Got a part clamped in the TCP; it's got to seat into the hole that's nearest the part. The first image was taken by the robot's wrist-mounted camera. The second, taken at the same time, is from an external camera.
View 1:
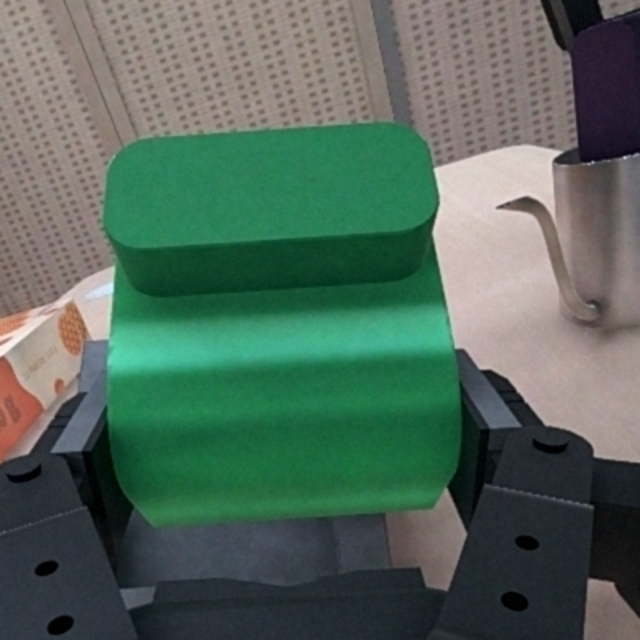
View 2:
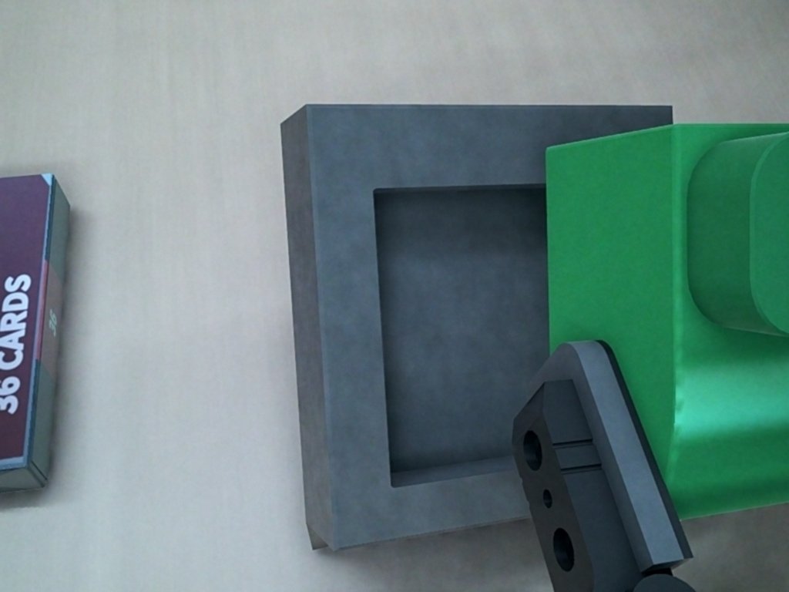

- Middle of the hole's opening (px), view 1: (221, 471)
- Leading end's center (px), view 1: (285, 393)
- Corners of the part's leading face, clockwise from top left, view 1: (161, 295), (397, 279), (434, 509), (152, 528)
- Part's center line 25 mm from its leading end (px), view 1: (280, 336)
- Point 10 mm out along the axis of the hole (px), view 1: (218, 457)
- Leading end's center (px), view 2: (691, 308)
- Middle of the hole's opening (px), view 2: (515, 327)
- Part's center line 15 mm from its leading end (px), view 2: (745, 316)
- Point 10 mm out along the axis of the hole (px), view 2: (537, 329)
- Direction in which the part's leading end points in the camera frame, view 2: [-0.32, -0.07, 0.95]
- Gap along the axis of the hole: 36.1 mm
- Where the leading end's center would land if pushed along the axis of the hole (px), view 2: (589, 304)
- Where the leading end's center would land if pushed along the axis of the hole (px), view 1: (287, 455)
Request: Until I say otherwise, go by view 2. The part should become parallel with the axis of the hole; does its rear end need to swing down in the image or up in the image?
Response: Up
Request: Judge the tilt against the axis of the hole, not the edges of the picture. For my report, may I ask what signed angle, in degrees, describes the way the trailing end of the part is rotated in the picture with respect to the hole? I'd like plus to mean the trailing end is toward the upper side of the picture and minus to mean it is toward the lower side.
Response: -3°
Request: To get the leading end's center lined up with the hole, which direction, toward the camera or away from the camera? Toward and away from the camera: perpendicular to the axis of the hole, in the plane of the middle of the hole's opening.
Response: Toward
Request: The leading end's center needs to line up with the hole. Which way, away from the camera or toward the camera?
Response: Toward
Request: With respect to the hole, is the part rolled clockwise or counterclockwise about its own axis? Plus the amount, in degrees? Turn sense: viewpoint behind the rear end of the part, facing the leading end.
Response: 0 degrees
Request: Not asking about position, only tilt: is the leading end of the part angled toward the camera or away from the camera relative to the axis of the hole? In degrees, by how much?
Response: 1 degree away
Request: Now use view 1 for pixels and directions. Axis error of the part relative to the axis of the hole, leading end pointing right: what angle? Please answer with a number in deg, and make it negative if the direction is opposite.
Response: 2
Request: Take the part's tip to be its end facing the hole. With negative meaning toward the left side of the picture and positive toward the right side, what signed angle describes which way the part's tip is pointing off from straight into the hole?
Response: +2°
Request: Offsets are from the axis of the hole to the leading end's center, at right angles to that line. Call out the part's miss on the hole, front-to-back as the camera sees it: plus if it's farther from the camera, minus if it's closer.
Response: +1.7 mm
